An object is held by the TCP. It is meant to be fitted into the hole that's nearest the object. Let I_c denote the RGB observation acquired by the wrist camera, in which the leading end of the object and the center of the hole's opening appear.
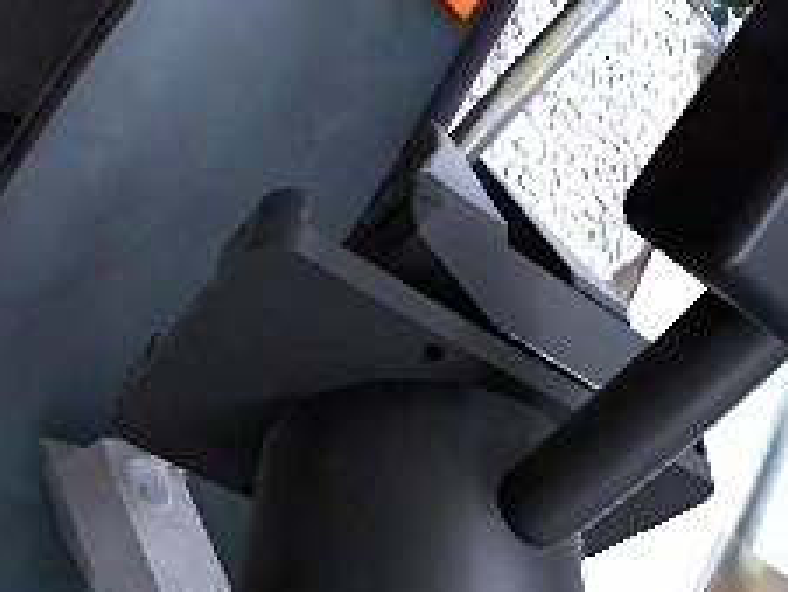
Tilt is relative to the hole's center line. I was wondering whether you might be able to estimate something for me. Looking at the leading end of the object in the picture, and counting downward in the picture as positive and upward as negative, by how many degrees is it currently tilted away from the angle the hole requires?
+12°
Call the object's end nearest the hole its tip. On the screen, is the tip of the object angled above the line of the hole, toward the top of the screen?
No
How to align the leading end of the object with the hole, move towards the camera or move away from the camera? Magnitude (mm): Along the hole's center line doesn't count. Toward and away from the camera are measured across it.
Can't tell exactly from this view: somewhere between 7.0 mm towards and 4.0 mm away. I'd look again from closer, or from another side.
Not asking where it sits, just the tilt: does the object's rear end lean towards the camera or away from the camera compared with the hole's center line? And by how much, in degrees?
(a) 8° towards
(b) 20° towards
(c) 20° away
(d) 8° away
b
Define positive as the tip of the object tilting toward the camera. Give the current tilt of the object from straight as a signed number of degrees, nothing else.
-20
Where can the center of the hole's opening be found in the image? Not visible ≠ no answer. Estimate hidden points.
(149, 482)
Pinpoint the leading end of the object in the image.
(177, 469)
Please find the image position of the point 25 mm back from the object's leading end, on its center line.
(207, 435)
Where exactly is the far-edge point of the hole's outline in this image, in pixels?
(162, 475)
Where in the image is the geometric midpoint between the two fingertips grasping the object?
(439, 151)
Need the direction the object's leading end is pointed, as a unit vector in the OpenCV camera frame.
[-0.63, 0.67, 0.40]
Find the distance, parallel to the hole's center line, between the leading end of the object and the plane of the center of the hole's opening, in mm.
14.2 mm
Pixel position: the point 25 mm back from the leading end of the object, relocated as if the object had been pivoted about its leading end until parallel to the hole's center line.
(227, 440)
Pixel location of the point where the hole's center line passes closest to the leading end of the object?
(176, 467)
